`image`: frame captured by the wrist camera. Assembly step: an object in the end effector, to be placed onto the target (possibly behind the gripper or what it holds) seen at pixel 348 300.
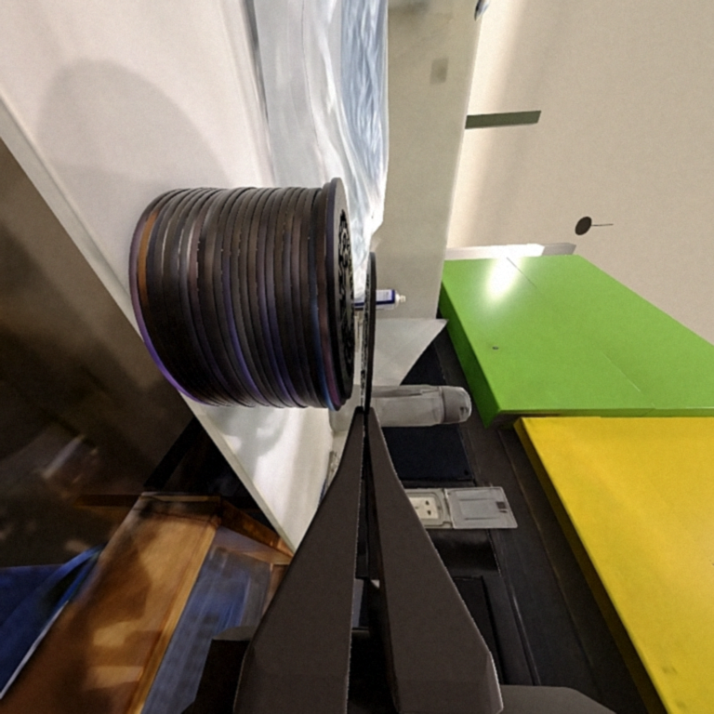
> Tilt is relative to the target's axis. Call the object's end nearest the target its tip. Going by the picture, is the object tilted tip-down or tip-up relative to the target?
tip-up
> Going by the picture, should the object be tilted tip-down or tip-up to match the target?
tip-down
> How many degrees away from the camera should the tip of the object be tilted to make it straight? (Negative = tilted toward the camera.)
3°
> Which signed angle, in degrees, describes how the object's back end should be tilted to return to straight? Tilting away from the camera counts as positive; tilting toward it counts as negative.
-3°
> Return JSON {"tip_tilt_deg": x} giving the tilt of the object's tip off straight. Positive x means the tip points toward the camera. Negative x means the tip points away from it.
{"tip_tilt_deg": 3}
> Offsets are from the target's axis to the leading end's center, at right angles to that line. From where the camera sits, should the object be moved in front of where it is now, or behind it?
in front
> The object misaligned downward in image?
Yes
